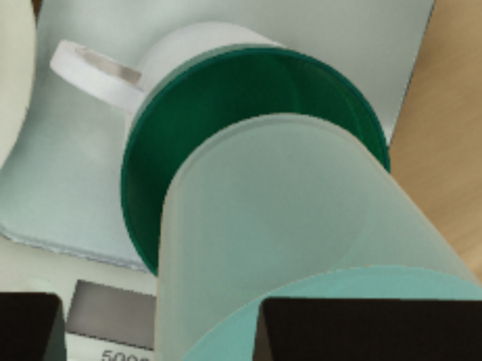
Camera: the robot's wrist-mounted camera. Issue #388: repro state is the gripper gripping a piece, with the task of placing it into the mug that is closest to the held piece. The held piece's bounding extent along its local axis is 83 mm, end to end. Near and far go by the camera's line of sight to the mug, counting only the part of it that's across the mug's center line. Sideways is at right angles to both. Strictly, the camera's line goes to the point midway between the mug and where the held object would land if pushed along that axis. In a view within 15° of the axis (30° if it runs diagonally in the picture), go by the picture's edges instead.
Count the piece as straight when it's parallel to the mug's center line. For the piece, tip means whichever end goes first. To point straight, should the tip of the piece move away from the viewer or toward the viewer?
away
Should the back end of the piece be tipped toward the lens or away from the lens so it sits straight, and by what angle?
Toward the lens, 14.5°
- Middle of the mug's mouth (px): (259, 184)
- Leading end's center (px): (272, 207)
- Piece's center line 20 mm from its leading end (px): (290, 259)
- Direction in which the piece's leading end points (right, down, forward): [-0.16, -0.38, 0.91]
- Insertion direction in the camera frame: [-0.15, -0.11, 0.98]
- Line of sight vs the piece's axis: 37.3°
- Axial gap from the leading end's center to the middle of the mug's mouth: 19 mm
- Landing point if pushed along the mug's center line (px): (258, 184)
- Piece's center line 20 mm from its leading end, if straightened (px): (290, 237)
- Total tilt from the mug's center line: 16.2°
